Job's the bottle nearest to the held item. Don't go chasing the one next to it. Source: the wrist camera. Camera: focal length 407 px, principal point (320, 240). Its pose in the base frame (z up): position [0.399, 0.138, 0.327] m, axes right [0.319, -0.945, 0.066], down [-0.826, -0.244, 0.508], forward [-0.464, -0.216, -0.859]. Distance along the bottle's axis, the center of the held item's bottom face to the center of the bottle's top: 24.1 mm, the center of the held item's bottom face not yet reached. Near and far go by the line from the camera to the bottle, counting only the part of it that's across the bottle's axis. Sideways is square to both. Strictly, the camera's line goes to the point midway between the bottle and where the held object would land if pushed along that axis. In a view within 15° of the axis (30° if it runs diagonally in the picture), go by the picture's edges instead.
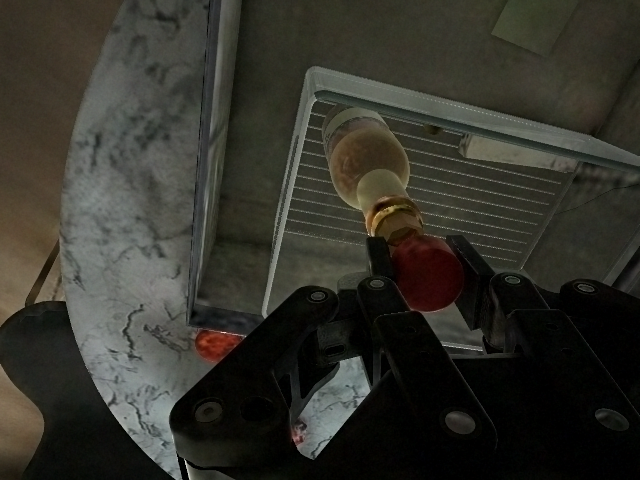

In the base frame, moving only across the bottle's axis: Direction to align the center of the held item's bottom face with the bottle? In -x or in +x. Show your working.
Move right ≈ -2.2 mm, along [0.72, -0.69, 0.00]
Move away from the camera ≈ 4.2 mm, along [-0.69, -0.72, 0.00]
x: -2.2 × 0.72 + 4.2 × -0.69 = -4.5 mm
Final answer: -x
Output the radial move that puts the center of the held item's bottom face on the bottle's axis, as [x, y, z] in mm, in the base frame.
[-4.5, -1.6, 0.0]
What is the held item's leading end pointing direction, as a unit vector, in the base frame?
[-0.13, -0.11, -0.98]
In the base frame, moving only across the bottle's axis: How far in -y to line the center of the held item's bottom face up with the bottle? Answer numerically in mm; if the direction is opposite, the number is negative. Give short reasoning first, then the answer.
Move right ≈ -2.2 mm, along [0.72, -0.69, 0.00]
Move away from the camera ≈ 4.2 mm, along [-0.69, -0.72, 0.00]
y: -2.2 × -0.69 + 4.2 × -0.72 = -1.5 mm
Final answer: 1.5
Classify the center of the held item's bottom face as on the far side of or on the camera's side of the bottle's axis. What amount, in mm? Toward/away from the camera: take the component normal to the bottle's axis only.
camera's side, 4.2 mm
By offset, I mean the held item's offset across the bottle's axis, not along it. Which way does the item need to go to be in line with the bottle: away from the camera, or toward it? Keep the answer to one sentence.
It needs to go away from the camera.
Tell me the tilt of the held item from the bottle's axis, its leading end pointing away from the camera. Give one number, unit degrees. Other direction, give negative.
10
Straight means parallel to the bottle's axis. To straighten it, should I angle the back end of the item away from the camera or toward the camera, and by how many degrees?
Away from the camera, 10 degrees
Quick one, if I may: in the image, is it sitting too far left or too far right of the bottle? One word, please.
right
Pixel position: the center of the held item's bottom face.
(421, 265)
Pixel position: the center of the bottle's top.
(404, 243)
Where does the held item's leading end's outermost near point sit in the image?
(408, 238)
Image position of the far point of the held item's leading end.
(434, 291)
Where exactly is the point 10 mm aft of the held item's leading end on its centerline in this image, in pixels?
(428, 277)
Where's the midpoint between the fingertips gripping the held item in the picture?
(412, 257)
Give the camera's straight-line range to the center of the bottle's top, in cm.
17.9 cm
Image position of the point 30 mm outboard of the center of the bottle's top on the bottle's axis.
(424, 285)
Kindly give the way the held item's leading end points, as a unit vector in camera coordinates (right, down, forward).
[0.00, -0.36, 0.93]
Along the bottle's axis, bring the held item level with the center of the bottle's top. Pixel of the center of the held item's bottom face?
(405, 233)
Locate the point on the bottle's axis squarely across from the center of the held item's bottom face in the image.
(420, 275)
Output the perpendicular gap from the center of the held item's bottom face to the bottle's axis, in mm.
4.7 mm
